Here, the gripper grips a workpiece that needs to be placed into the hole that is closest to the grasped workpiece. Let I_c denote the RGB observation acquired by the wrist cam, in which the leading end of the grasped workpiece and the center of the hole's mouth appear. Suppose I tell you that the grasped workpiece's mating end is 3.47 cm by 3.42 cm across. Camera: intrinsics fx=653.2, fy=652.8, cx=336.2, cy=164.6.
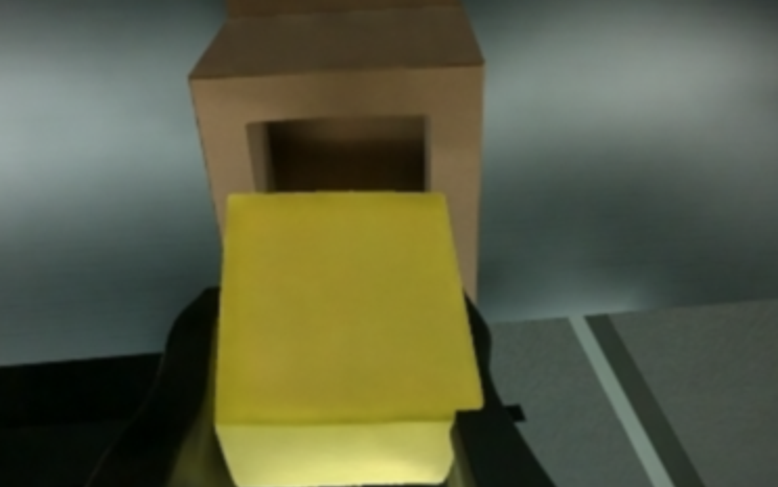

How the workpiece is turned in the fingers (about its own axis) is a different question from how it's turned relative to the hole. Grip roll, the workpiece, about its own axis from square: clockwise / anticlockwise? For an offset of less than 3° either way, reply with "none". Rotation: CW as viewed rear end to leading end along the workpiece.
clockwise
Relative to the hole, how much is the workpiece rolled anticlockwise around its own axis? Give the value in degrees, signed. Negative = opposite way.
-6.4
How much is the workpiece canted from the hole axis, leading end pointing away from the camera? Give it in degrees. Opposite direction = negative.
-21.7
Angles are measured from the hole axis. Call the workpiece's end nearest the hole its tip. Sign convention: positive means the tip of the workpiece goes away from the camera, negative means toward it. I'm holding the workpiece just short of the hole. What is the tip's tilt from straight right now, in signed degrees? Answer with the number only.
-21.7
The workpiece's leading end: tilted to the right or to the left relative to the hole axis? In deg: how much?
6.4° left
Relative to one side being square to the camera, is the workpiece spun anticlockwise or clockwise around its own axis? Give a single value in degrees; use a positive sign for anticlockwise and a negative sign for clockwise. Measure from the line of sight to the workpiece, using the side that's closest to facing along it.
-2.3
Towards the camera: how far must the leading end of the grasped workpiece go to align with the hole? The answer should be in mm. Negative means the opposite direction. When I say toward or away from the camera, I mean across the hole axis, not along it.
-7
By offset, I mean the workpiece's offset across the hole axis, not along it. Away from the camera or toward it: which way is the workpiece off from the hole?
toward
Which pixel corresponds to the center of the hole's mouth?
(342,195)
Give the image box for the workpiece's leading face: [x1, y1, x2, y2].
[225, 189, 447, 293]
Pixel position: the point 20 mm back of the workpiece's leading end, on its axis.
(337,357)
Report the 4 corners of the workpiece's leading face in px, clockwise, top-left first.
(225,190), (447,189), (419,291), (244,293)
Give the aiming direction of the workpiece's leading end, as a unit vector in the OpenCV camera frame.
[-0.02, -0.78, 0.62]
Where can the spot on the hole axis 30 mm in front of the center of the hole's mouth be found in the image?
(333,285)
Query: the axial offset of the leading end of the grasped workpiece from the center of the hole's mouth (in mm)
28
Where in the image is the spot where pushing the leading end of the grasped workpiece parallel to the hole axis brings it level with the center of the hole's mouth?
(342,168)
